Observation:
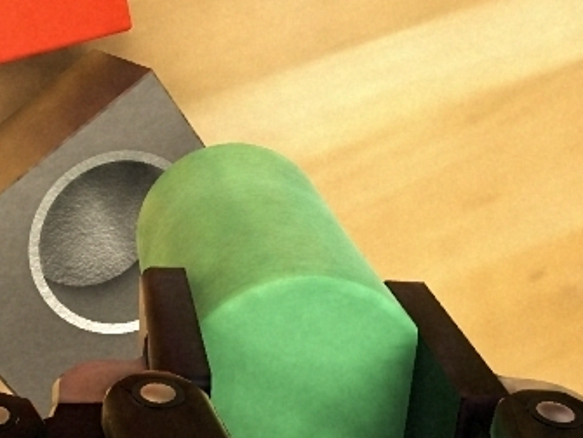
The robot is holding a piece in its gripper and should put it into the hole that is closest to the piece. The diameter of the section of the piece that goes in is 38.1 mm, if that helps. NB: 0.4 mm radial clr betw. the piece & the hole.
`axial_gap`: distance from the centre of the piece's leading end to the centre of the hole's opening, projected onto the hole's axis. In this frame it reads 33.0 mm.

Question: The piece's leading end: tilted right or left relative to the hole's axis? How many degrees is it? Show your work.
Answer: Leading end at (230, 233)
50 mm back along its center line: (270, 335)
If it were straight, that would be at (354, 313)
The difference has a component of 78.1 px left
At about 5.73 px/mm, that's 78.1 / 5.73 = 13.6 mm
Its tail end leans asin(13.6 / 50) = 16° that way, so its leading end points right
Answer: 16 degrees right

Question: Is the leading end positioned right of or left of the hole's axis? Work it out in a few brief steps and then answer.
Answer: Leading end at (230, 233), hole at (121, 243)
Gap along the axis ≈ 33.0 mm
Pushed straight in, it lands at (173, 196)
Its miss has a component of 51.5 px right
Scale that way ≈ 4.14 px/mm
Offset = 51.5 / 4.14 = 12.4 mm
Answer: Right

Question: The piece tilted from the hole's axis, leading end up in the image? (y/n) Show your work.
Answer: Leading end at (230, 233)
50 mm back along its center line: (270, 335)
If it were straight, that would be at (354, 313)
The difference has a component of 18.7 px down in the image
At about 5.92 px/mm, that's 18.7 / 5.92 = 3.2 mm
Its tail end leans asin(3.2 / 50) = 4° that way, so its leading end points up in the image
Answer: Yes

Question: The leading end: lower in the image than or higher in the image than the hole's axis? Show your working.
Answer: Leading end at (230, 233), hole at (121, 243)
Gap along the axis ≈ 33.0 mm
Pushed straight in, it lands at (173, 196)
Its miss has a component of 43.7 px up in the image
Scale that way ≈ 4.21 px/mm
Offset = 43.7 / 4.21 = 10.4 mm
Answer: Higher
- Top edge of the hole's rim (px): (122, 160)
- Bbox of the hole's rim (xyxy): [38, 160, 200, 323]
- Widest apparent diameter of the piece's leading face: 190 px
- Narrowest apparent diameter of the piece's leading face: 176 px
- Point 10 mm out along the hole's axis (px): (135, 255)
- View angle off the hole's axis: 24 degrees
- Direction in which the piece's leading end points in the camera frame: [0.00, -0.33, 0.94]
